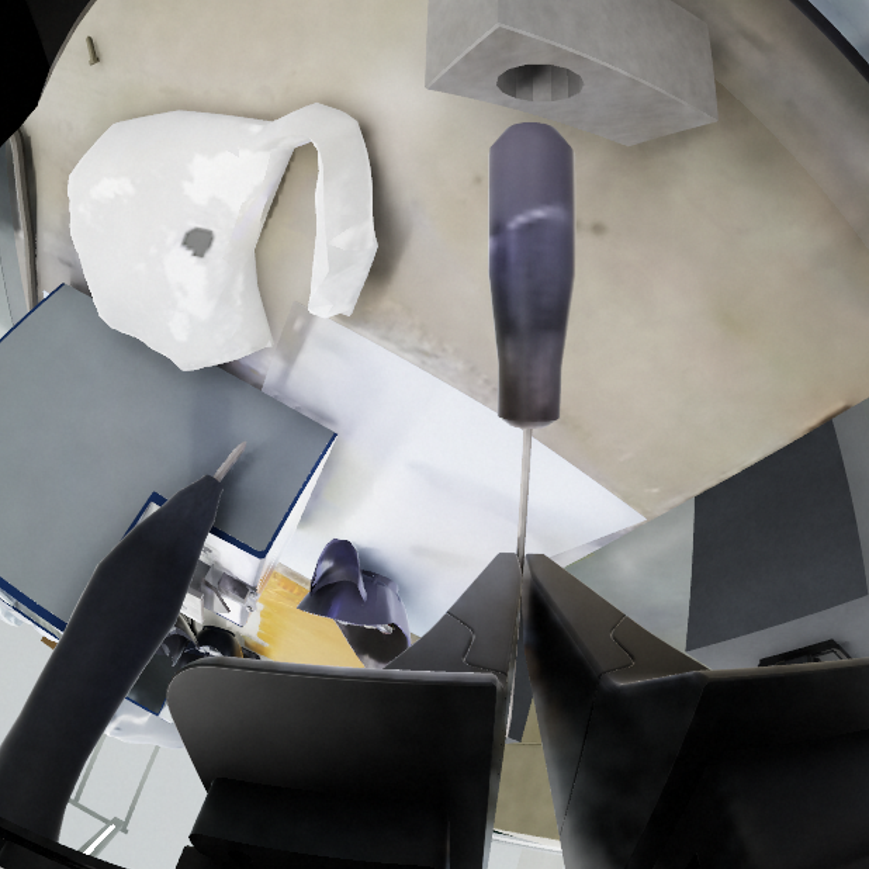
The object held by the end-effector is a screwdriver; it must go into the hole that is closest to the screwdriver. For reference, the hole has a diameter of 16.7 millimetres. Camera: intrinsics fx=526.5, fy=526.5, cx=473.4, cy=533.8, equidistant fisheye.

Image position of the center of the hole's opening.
[540, 84]

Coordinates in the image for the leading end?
[531, 131]

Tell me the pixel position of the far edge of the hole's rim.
[540, 101]

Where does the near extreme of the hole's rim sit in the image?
[540, 63]

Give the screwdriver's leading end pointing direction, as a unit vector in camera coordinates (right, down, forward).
[0.01, -0.93, -0.37]

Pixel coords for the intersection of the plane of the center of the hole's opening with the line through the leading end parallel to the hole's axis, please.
[531, 83]

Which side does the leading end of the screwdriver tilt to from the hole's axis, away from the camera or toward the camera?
Toward

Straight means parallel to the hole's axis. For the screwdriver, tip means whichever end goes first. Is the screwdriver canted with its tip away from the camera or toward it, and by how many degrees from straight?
Tip toward the camera, 2°

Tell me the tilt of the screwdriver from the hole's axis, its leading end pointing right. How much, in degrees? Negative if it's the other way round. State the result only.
0
